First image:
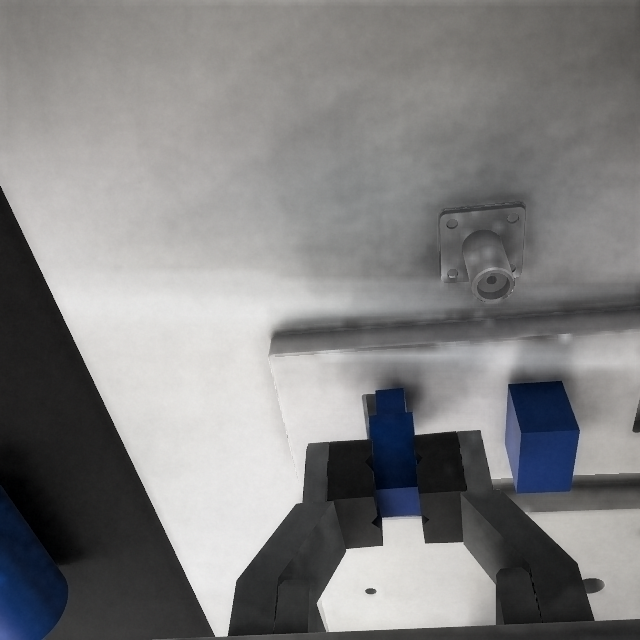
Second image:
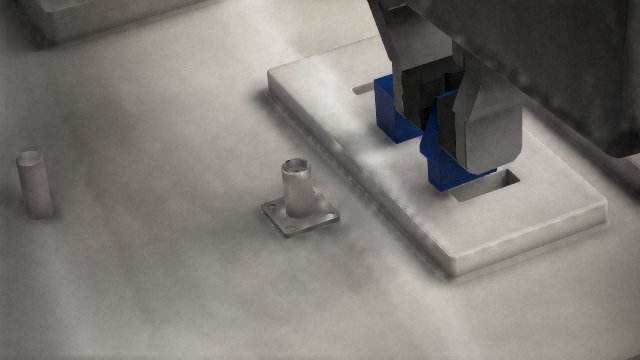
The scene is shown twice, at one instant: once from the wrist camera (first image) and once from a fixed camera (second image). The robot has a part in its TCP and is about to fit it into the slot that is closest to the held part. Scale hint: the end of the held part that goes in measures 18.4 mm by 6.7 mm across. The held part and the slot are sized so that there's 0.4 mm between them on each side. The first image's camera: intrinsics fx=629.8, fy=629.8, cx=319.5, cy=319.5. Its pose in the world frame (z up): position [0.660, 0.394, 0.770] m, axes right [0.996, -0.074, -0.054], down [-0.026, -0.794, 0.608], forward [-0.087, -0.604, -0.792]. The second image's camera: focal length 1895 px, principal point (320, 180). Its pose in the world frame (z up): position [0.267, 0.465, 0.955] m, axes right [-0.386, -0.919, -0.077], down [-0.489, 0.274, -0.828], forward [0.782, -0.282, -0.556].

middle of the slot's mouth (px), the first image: (380, 421)
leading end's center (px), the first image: (393, 416)
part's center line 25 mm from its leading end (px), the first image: (399, 501)
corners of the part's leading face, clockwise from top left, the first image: (375, 390), (403, 387), (410, 440), (383, 442)
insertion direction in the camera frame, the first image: [0.05, -0.61, 0.79]
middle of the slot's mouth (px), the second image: (483, 185)
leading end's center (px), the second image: (462, 176)
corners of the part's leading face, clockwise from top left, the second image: (428, 181), (484, 160), (497, 171), (440, 192)
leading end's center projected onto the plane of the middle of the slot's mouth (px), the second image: (463, 184)
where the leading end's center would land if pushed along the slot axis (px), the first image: (392, 408)

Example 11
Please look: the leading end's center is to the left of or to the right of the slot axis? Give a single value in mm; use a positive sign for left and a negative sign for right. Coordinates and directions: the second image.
5.7

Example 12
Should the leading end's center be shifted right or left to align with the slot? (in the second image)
right

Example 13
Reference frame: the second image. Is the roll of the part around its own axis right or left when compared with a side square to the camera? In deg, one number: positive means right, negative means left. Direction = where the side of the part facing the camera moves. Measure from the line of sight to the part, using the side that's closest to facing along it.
31

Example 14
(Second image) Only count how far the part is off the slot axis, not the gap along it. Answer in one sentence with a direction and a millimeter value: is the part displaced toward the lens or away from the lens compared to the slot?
It is displaced 0.9 mm away from the lens.

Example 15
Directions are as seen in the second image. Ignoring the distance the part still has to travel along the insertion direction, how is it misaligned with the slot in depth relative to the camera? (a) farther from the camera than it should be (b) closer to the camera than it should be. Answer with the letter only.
a

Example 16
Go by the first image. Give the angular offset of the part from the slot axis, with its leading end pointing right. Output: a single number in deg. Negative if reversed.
-1
